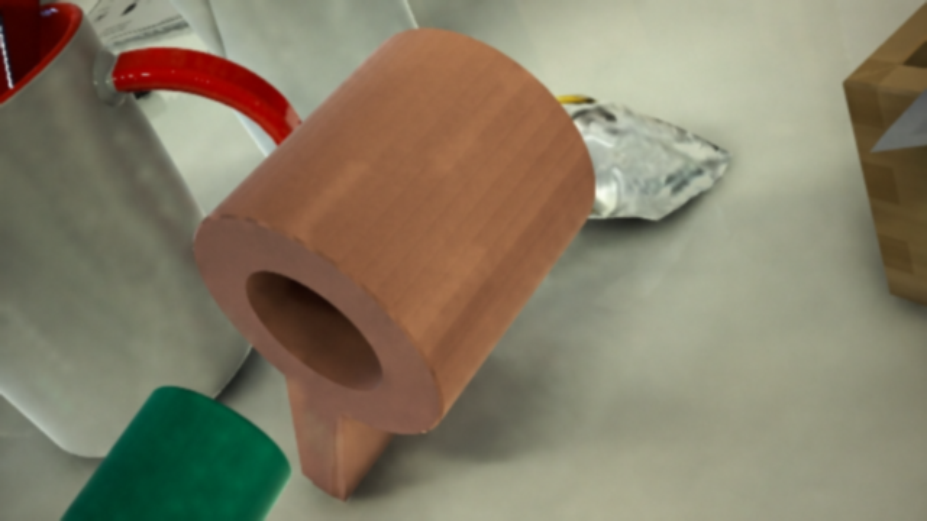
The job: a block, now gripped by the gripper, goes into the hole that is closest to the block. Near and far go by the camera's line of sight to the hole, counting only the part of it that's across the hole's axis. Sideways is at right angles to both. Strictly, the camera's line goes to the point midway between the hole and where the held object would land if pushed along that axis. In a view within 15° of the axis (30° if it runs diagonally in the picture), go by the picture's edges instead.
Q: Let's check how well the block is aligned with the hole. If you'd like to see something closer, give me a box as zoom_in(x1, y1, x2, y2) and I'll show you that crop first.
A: zoom_in(70, 81, 510, 521)
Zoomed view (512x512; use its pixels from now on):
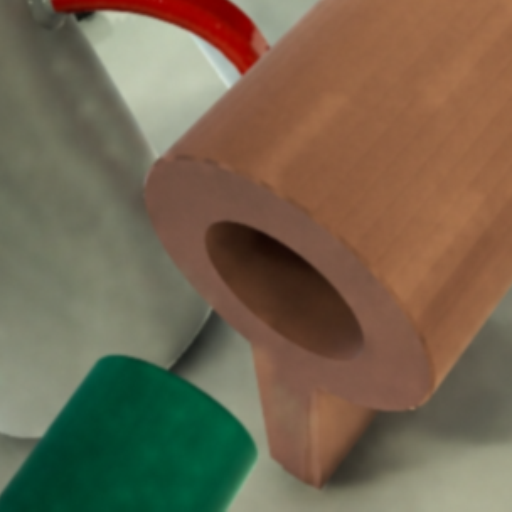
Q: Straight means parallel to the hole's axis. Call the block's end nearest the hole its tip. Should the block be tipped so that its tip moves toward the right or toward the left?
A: Its tip should move toward the right.
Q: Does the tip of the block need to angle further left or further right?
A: Further right
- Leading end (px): (179, 409)
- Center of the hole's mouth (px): (283, 293)
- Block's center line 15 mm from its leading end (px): (122, 494)
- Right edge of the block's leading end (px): (258, 459)
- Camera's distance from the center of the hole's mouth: 19.8 cm
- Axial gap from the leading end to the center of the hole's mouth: 25 mm
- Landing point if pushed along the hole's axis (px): (281, 290)
